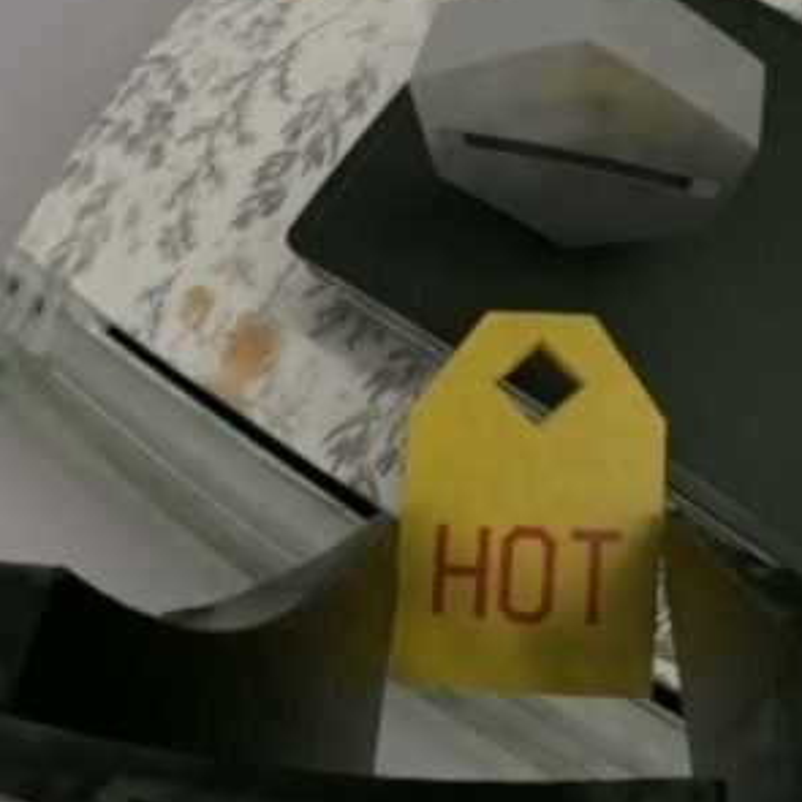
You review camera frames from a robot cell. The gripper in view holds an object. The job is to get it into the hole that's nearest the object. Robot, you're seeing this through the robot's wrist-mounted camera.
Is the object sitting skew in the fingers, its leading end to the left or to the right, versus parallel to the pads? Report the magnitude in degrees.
Right, 3.7°
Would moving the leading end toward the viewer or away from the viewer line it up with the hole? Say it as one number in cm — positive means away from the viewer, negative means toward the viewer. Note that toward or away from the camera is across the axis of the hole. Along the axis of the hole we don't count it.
-1.9
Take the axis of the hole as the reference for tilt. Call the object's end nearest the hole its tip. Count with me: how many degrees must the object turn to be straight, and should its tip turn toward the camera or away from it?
5.3 degrees, toward the camera.
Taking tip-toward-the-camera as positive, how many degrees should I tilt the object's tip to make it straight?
5.3 degrees
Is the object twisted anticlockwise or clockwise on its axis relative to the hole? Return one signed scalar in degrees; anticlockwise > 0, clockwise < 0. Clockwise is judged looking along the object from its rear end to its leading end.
+1.5
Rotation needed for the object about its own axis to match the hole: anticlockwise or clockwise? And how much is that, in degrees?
Clockwise, 1.5°
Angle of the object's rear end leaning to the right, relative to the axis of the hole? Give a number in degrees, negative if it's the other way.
+9.7
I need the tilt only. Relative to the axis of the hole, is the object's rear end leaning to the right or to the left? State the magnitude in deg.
Right, 9.7°
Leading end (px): (541, 317)
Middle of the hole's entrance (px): (576, 158)
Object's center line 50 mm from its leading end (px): (531, 516)
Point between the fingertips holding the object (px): (529, 500)
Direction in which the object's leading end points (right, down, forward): [0.06, -0.99, 0.12]
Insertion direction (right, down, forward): [0.23, -0.97, 0.03]
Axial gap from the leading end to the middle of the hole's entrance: 3.6 cm
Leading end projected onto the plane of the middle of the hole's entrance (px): (569, 193)
